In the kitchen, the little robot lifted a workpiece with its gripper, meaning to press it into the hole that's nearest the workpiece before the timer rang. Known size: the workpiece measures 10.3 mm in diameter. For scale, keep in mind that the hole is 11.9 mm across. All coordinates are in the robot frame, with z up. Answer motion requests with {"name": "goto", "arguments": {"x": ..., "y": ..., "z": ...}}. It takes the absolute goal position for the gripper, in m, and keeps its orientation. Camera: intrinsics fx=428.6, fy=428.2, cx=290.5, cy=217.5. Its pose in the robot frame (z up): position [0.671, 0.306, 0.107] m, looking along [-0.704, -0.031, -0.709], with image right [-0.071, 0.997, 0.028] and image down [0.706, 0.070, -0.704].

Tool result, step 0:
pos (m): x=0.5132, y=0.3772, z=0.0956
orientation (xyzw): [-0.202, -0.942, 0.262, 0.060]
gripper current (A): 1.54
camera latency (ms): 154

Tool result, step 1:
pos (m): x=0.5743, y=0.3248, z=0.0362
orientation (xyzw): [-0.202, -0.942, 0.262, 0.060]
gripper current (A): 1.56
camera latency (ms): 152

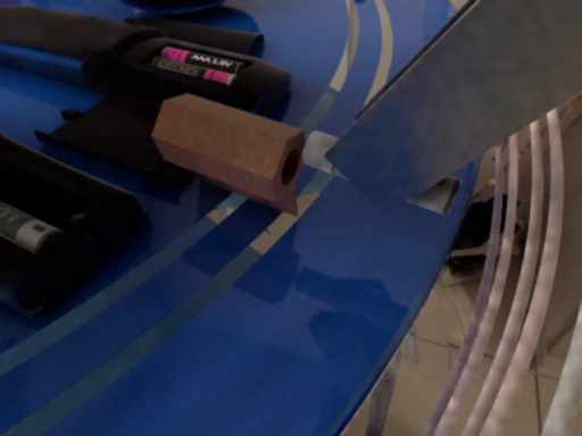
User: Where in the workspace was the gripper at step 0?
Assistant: x=0.5132, y=0.3772, z=0.0956

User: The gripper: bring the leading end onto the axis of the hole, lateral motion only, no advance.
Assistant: {"name": "goto", "arguments": {"x": 0.5797, "y": 0.3225, "z": 0.0316}}

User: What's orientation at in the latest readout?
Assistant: [-0.202, -0.942, 0.262, 0.060]
